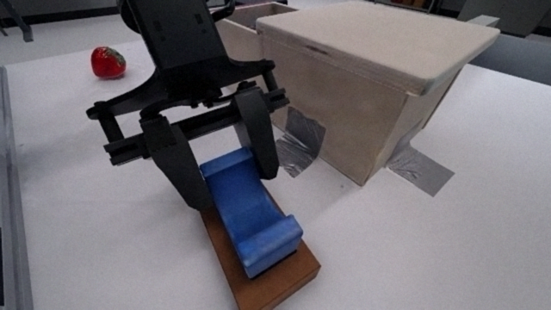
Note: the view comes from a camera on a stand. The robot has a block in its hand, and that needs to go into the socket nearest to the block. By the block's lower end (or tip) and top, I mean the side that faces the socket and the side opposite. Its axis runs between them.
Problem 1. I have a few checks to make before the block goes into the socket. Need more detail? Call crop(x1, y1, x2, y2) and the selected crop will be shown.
crop(160, 120, 350, 310)
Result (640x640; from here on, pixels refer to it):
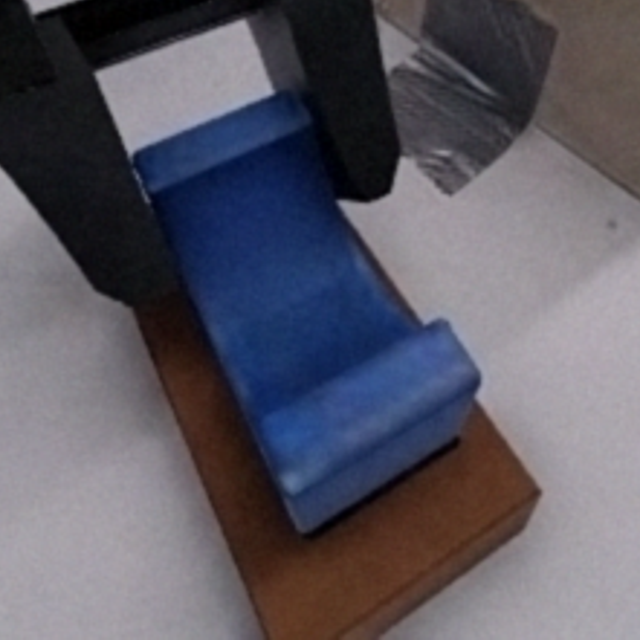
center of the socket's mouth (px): [306, 346]
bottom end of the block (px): [300, 326]
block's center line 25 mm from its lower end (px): [290, 264]
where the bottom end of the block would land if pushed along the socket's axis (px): [304, 357]
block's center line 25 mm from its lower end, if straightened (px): [290, 246]
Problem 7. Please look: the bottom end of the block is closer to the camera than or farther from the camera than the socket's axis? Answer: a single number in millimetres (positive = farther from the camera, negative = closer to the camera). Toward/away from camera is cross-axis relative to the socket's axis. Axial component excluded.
-2.3
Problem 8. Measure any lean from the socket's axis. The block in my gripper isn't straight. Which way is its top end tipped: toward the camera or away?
Toward the camera.
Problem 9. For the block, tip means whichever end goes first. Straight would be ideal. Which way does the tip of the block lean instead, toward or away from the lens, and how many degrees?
Away from the lens, 7°
